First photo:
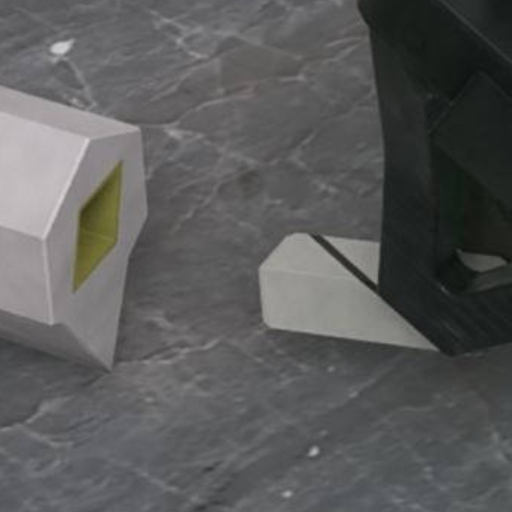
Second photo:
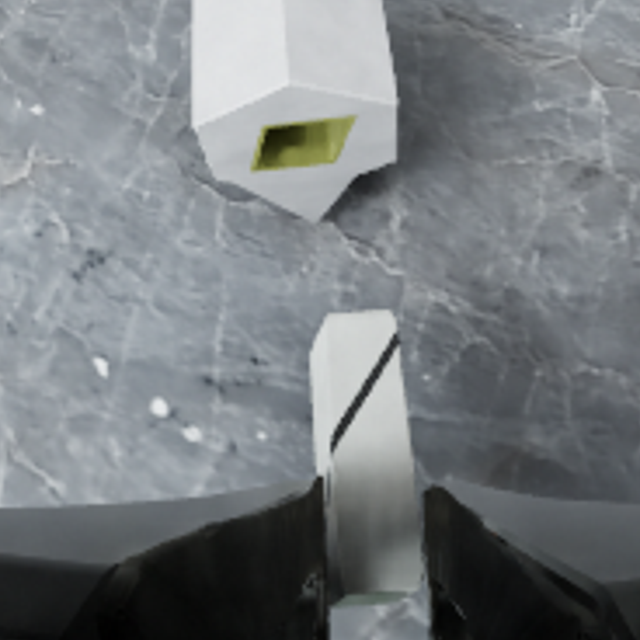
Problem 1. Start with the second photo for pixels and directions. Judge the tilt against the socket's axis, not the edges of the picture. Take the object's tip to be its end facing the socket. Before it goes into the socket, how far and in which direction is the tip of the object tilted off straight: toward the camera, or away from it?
13° away from the camera

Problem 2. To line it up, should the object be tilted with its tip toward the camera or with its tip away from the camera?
Tilt it 13° with its tip toward the camera.

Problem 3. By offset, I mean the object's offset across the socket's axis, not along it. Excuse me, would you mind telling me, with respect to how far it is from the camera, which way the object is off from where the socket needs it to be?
Too far from the camera

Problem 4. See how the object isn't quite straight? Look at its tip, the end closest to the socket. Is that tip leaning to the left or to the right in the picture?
Right

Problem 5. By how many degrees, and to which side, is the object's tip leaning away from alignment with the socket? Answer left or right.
2 degrees, right

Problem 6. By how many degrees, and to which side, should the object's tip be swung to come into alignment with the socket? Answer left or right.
2 degrees, left

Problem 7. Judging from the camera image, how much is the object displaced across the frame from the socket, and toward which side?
4.8 mm toward the right

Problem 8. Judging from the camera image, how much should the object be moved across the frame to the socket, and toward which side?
4.8 mm toward the left

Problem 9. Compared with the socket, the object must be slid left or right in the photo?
Left
